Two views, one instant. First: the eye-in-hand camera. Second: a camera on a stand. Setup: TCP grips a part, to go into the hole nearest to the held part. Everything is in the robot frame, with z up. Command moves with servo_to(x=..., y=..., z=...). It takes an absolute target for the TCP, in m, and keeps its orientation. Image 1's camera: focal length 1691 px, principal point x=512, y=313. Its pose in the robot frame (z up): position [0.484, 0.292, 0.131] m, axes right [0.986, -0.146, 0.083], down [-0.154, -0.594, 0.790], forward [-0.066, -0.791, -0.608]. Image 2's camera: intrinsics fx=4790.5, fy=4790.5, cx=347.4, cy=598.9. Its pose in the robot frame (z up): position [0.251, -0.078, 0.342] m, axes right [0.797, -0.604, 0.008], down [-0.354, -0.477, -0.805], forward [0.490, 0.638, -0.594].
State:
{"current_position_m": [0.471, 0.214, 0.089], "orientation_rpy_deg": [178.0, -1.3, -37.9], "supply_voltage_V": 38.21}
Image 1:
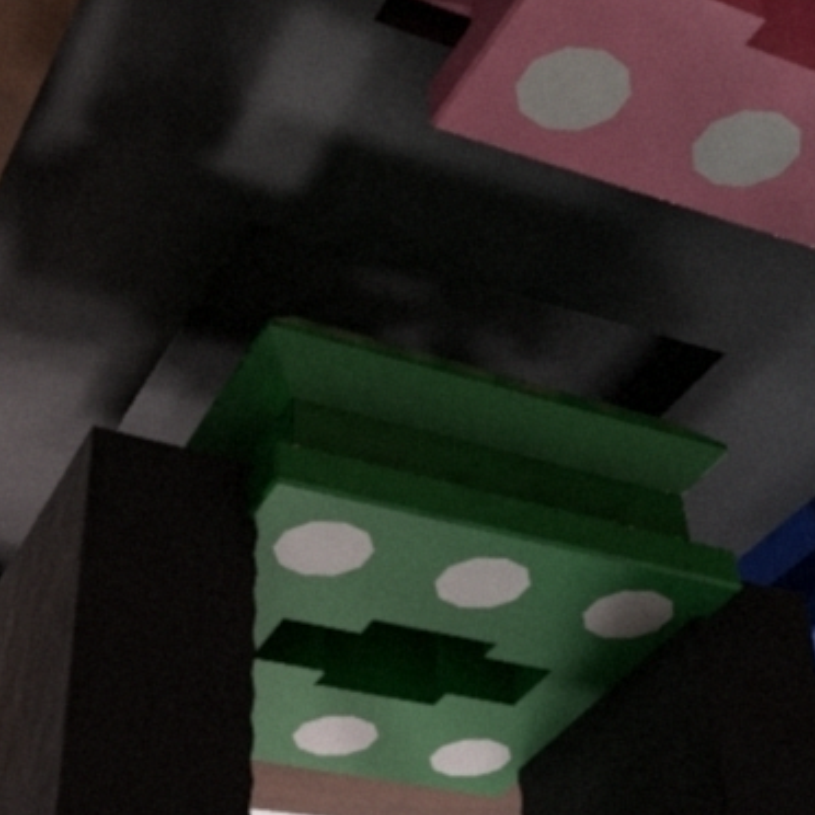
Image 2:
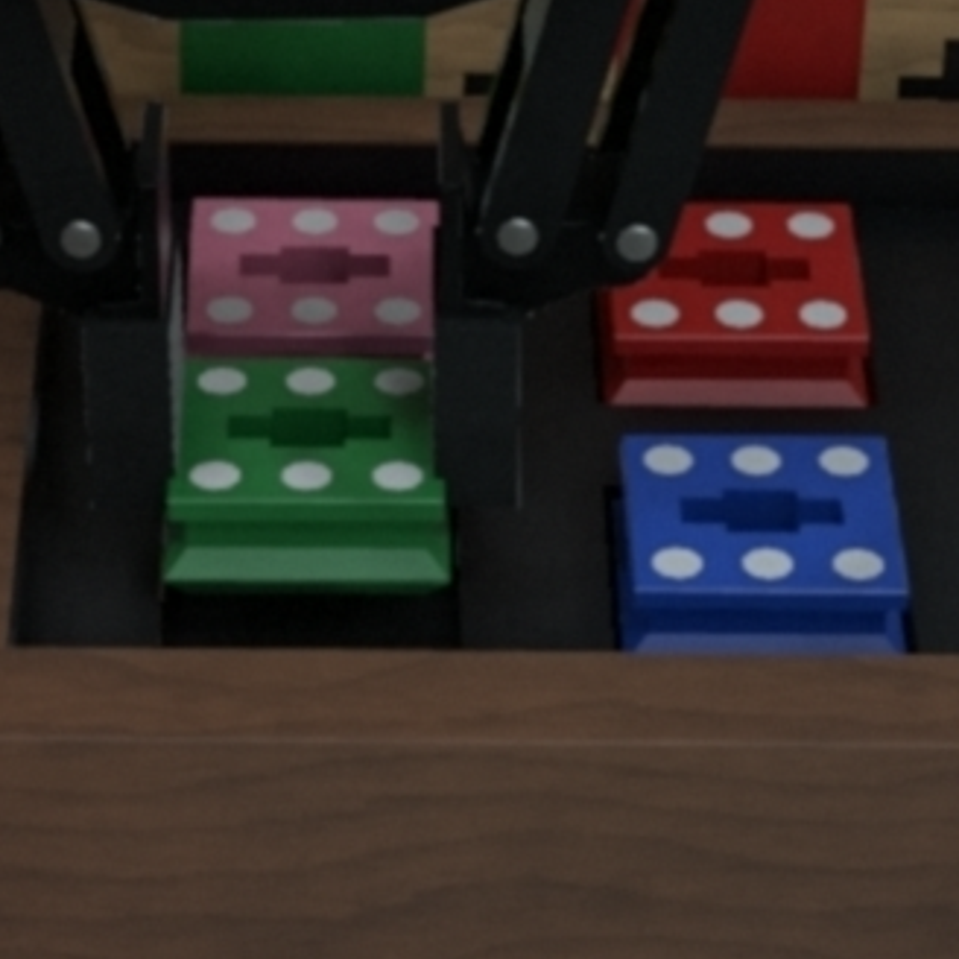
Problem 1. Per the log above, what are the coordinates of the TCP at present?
[0.471, 0.214, 0.089]
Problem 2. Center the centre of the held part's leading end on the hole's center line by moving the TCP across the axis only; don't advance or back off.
servo_to(x=0.471, y=0.213, z=0.089)
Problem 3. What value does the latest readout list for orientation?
[178.0, -1.3, -37.9]
